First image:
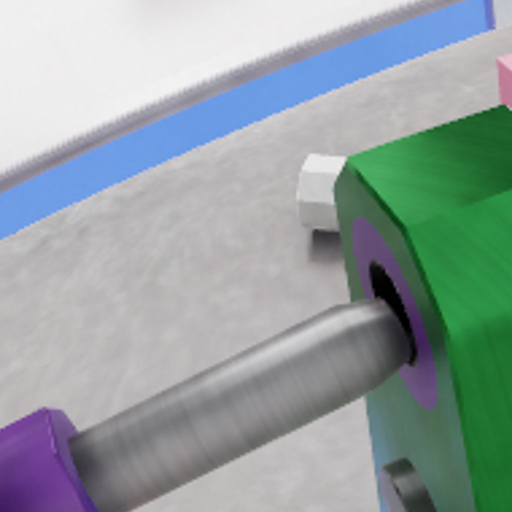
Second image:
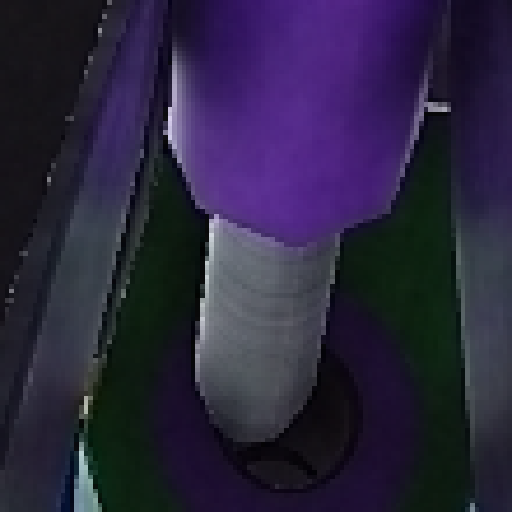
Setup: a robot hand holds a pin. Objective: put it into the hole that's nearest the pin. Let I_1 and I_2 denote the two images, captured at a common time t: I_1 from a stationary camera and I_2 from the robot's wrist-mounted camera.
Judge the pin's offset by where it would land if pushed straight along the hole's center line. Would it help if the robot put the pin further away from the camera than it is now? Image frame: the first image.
Yes

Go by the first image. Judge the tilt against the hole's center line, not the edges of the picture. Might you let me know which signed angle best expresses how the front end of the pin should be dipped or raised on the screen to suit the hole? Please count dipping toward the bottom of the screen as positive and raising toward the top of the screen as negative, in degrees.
+4°

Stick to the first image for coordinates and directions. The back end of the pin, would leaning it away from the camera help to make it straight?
No

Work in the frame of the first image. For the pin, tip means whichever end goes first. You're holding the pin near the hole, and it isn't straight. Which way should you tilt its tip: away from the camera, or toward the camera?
away

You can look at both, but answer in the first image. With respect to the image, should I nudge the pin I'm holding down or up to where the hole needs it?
up
